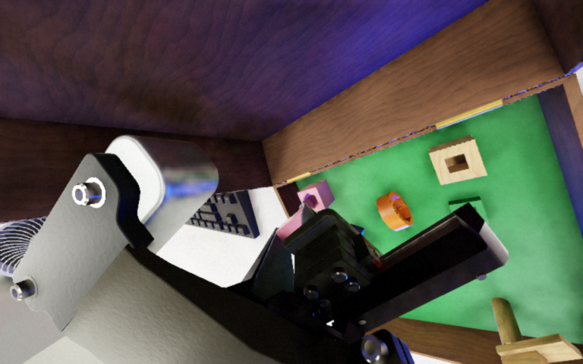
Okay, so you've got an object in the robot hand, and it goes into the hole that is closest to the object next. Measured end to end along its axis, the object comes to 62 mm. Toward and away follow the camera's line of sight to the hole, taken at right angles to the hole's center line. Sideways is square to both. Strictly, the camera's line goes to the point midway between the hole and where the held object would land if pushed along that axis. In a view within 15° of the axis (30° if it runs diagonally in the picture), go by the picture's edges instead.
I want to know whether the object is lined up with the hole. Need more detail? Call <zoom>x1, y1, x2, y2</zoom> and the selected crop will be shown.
<zoom>240, 160, 340, 260</zoom>
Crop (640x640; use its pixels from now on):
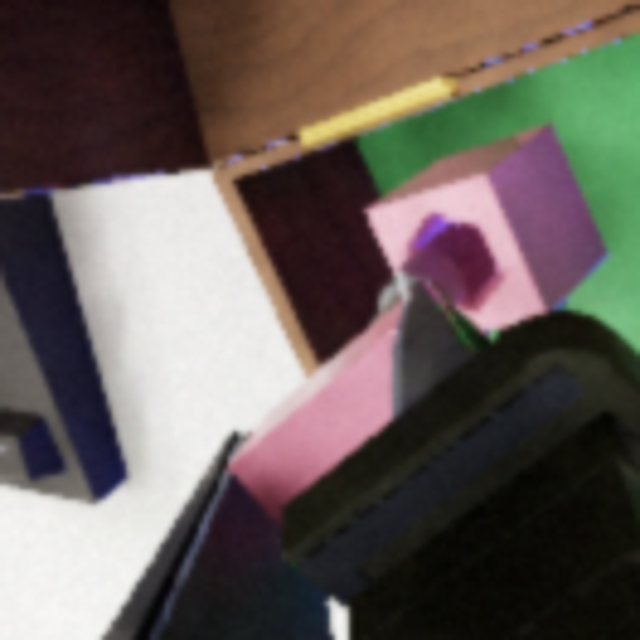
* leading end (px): (430,283)
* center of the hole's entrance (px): (453,262)
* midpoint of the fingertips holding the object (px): (354,383)
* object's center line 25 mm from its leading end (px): (400,333)
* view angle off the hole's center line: 38.4 degrees
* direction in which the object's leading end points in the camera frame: [0.26, -0.20, 0.95]
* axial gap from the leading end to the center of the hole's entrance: 3.0 mm
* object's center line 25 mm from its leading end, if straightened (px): (350,350)
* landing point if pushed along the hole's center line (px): (439,276)
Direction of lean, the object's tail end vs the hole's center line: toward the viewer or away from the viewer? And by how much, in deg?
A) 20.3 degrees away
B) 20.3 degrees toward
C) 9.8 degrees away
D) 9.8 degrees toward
B
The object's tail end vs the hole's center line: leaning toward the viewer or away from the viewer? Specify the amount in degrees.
20.3 degrees toward
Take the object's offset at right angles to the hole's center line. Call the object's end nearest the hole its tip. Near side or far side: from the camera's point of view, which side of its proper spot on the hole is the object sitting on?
Far side
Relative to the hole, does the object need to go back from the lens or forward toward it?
Forward toward the lens, 4.3 mm.
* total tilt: 21.2 degrees
